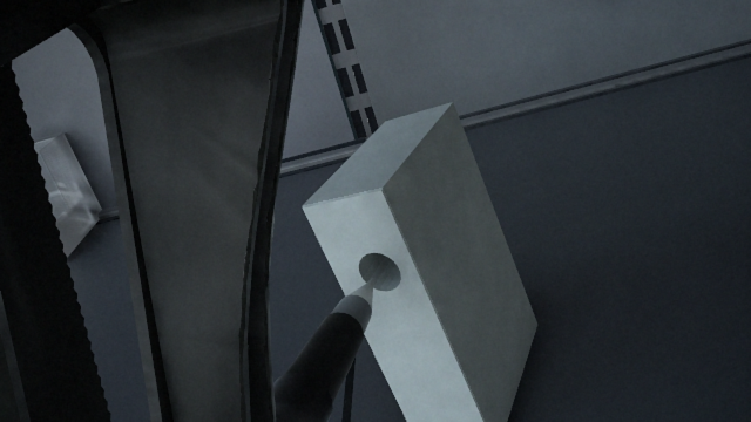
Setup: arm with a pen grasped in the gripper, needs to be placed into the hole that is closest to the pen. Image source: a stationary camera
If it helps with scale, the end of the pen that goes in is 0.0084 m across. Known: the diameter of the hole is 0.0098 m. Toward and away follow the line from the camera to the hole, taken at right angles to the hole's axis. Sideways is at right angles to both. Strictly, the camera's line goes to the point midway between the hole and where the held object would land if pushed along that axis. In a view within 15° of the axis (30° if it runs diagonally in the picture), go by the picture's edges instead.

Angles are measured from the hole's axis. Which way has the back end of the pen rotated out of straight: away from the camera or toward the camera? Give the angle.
Toward the camera, 15°
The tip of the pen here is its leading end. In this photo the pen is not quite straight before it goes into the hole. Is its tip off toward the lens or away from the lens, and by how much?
Away from the lens, 15°
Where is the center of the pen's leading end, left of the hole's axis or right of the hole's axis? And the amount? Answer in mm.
0 mm
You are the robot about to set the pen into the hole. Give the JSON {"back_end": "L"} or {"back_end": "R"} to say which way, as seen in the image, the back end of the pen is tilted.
{"back_end": "R"}
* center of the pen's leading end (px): [373, 279]
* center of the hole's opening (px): [379, 272]
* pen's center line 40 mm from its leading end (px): [313, 379]
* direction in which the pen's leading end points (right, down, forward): [0.23, -0.31, 0.92]
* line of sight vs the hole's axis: 42 deg
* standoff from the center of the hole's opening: 3 mm
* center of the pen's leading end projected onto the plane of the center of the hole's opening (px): [377, 272]
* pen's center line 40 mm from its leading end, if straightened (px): [281, 413]
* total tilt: 15 deg
